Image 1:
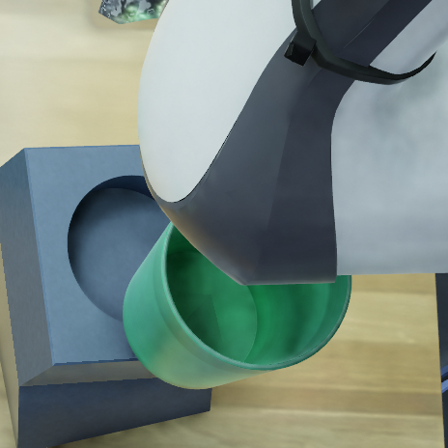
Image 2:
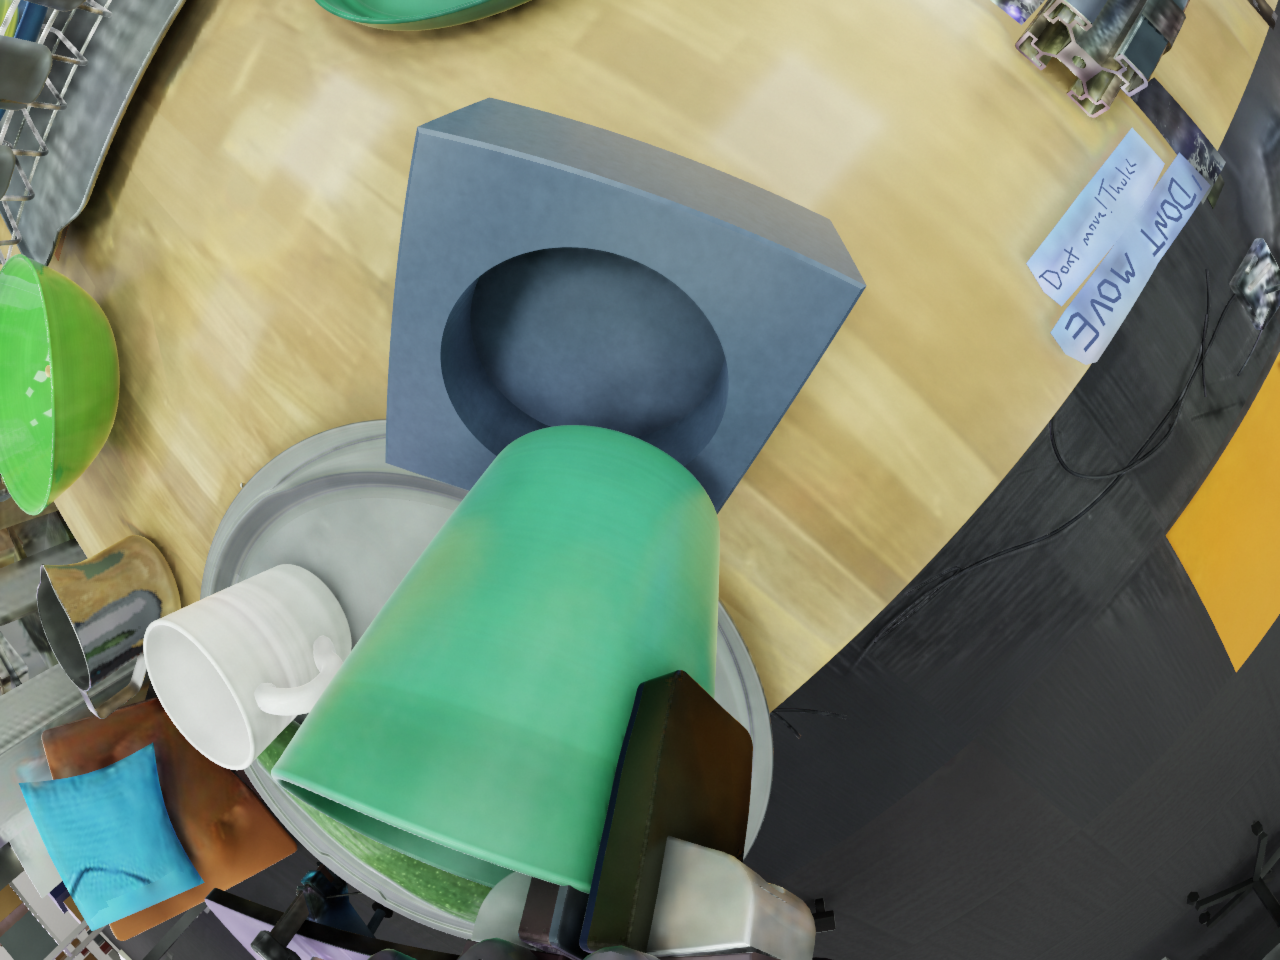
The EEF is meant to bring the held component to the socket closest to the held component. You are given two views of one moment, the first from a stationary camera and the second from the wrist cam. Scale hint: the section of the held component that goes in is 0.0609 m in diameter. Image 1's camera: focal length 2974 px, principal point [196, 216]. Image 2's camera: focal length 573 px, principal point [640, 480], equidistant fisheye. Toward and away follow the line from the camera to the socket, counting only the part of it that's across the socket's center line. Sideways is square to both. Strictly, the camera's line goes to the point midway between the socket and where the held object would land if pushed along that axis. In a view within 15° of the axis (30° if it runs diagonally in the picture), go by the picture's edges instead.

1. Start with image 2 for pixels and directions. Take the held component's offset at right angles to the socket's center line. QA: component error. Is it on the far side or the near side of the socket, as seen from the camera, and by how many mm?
Far side, 31.3 mm
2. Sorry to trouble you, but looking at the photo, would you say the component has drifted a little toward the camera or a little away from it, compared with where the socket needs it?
away
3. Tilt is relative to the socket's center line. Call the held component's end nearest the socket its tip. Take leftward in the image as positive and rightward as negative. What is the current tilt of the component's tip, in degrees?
-6°
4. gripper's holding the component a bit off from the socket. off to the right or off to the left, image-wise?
to the right
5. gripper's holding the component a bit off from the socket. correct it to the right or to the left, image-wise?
to the left
